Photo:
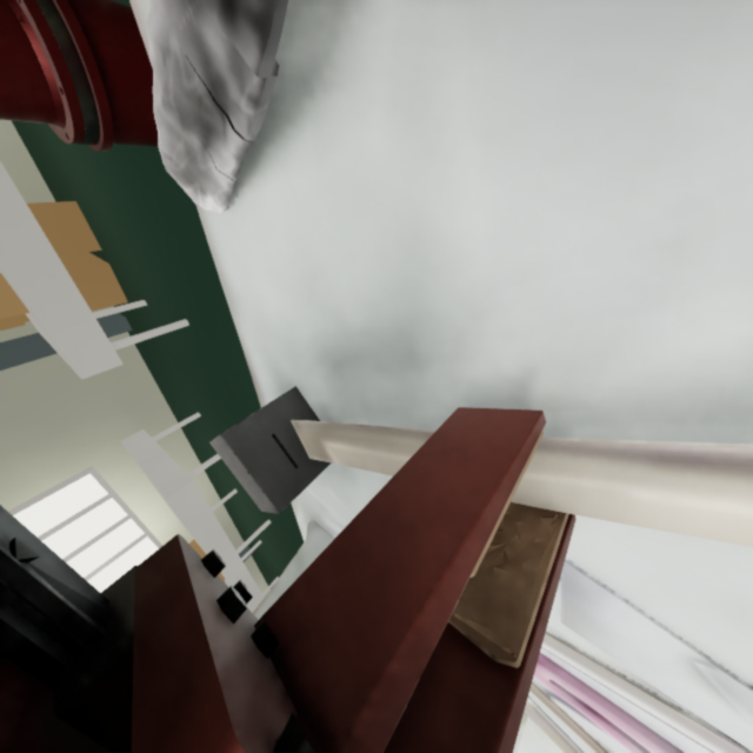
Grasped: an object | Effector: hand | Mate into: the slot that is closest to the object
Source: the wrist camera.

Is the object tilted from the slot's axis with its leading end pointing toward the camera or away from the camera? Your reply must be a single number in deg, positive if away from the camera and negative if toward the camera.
-3.9

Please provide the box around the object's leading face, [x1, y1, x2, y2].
[290, 419, 310, 458]

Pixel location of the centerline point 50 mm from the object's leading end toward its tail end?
(358, 446)

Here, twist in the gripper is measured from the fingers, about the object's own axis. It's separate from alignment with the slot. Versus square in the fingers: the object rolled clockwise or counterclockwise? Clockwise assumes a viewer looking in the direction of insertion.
clockwise

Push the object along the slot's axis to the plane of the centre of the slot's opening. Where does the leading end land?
(288, 443)

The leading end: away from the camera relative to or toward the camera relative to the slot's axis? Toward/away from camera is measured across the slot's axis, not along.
away

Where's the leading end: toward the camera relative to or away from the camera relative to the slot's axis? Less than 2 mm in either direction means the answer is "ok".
away

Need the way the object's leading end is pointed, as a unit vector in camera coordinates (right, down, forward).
[-0.70, 0.10, 0.71]

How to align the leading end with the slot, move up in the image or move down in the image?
down

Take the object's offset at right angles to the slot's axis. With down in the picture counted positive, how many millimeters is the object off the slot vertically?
-4 mm

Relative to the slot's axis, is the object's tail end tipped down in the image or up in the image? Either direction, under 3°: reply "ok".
down

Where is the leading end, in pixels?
(300, 439)

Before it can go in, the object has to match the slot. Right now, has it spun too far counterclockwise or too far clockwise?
clockwise

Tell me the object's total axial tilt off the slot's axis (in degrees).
13.2°
